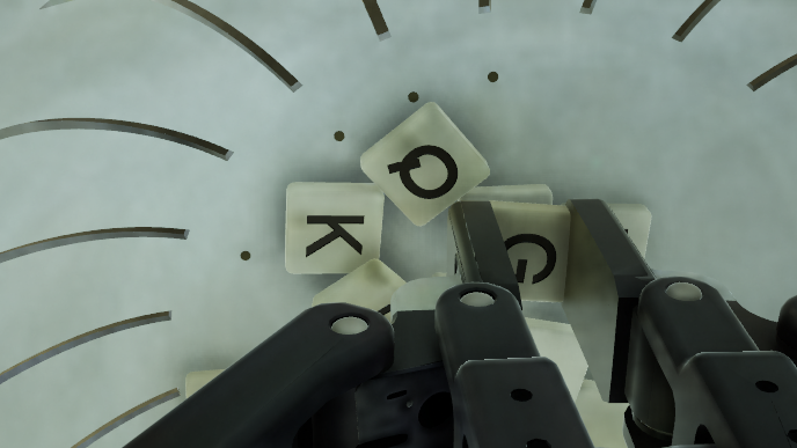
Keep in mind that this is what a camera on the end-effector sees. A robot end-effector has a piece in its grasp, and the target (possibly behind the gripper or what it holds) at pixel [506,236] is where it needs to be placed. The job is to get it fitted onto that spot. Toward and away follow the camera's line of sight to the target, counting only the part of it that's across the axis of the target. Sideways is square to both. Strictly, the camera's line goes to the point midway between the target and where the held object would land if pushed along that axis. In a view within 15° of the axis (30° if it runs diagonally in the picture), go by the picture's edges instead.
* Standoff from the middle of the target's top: 10.5 mm
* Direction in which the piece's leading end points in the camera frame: [-0.07, -0.44, 0.90]

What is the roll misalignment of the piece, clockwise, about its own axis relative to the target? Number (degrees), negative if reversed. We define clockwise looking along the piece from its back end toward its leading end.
7

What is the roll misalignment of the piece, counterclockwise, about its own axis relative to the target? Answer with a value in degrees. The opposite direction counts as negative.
-7
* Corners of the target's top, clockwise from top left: [459, 195], [554, 190], [550, 275], [459, 280]

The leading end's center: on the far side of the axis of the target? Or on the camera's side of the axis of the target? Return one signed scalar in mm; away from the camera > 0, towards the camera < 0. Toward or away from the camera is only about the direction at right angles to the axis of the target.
-1.8
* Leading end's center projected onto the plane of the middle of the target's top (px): [512, 225]
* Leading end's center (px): [522, 247]
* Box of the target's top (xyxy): [459, 190, 554, 280]

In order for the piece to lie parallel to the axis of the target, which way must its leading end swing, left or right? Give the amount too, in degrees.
1 degree left

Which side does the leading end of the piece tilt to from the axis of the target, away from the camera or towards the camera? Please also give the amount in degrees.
0 degrees

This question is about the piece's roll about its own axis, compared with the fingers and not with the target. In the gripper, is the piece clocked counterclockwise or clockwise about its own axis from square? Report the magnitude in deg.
5 degrees clockwise
